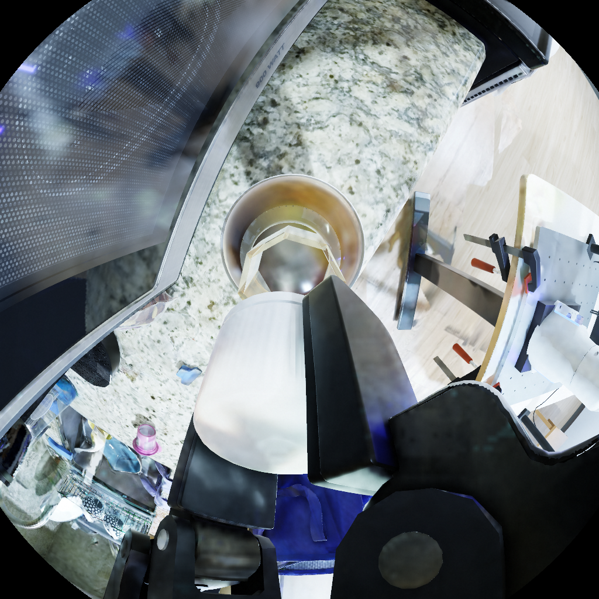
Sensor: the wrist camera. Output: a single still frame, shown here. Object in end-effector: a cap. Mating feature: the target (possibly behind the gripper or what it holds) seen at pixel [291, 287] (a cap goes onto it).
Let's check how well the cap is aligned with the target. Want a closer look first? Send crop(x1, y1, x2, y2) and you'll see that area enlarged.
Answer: crop(100, 110, 440, 450)
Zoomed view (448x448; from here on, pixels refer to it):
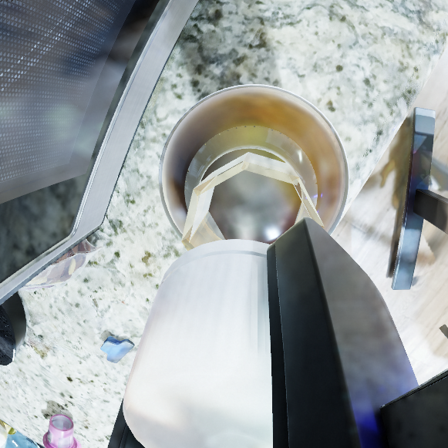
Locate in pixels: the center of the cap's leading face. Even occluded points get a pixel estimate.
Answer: (241, 314)
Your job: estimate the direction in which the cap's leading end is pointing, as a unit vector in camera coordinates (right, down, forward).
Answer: [0.02, -0.49, 0.87]
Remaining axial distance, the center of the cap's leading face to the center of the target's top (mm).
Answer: 4.4 mm
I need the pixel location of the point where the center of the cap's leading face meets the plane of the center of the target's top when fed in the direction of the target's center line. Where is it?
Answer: (242, 302)
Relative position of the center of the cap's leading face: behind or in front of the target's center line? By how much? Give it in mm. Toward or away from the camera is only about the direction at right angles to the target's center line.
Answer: Behind, 13.7 mm
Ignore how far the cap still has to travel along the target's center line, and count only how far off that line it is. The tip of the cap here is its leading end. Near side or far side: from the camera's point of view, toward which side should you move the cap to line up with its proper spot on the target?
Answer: Near side
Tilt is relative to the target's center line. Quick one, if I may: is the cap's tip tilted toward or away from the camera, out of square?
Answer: Toward
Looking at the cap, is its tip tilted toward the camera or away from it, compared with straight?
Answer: toward
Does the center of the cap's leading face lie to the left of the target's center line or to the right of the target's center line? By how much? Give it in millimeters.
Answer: Left, 0.5 mm
